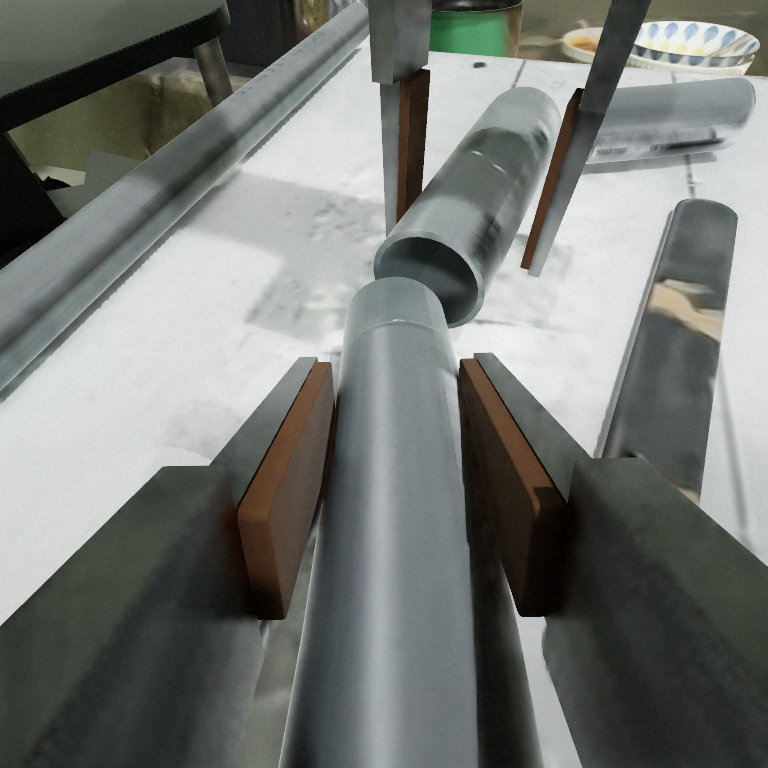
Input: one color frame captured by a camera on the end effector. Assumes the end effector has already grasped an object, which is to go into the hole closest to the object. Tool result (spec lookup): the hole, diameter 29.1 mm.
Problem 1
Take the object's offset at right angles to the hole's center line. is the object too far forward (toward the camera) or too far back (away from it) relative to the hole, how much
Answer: too far back, 5.4 mm
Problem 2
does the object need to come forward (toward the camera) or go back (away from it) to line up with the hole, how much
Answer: forward, 5.4 mm
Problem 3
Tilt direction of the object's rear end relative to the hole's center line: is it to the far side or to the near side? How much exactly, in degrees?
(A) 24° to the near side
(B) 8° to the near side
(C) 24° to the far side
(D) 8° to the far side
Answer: A
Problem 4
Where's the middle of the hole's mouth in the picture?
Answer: (426, 283)
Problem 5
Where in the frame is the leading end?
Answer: (394, 322)
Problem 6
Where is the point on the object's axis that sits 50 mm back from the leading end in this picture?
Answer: (397, 468)
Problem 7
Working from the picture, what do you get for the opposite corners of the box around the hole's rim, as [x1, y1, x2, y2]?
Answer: [380, 236, 478, 323]
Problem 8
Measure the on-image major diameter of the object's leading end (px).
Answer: 99 px
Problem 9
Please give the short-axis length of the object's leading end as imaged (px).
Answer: 86 px
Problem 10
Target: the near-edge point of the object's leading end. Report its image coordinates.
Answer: (413, 279)
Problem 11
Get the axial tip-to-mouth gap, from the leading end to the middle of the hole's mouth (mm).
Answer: 13.4 mm
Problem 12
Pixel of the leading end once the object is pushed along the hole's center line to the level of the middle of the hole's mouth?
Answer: (414, 291)
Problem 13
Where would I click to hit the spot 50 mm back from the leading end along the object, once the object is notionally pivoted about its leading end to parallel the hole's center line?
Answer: (297, 482)
